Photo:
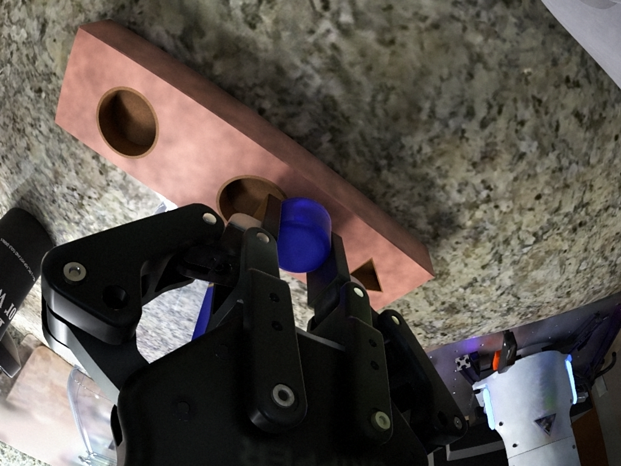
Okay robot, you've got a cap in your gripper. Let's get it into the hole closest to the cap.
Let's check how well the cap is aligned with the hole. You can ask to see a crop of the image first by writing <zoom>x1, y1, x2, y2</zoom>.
<zoom>150, 70, 420, 340</zoom>
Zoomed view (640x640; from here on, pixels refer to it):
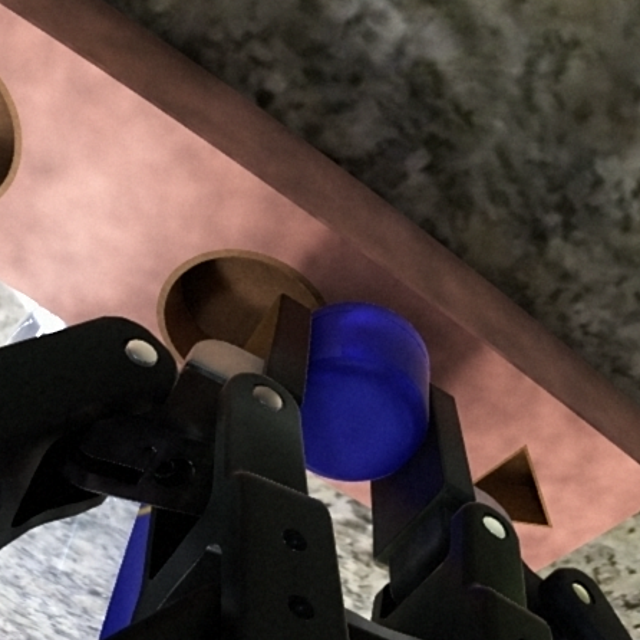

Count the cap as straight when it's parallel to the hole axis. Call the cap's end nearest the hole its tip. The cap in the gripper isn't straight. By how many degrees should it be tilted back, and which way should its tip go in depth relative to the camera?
8°, tip toward the camera

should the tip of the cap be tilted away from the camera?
no
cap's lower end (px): (355, 366)
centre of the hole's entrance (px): (243, 328)
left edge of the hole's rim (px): (164, 307)
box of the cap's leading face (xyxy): [283, 300, 429, 425]
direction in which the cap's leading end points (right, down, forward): [0.05, -0.56, 0.83]
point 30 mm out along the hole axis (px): (208, 426)
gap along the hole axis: 4.6 mm
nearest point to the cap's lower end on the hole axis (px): (238, 341)
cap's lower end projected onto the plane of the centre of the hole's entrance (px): (358, 352)
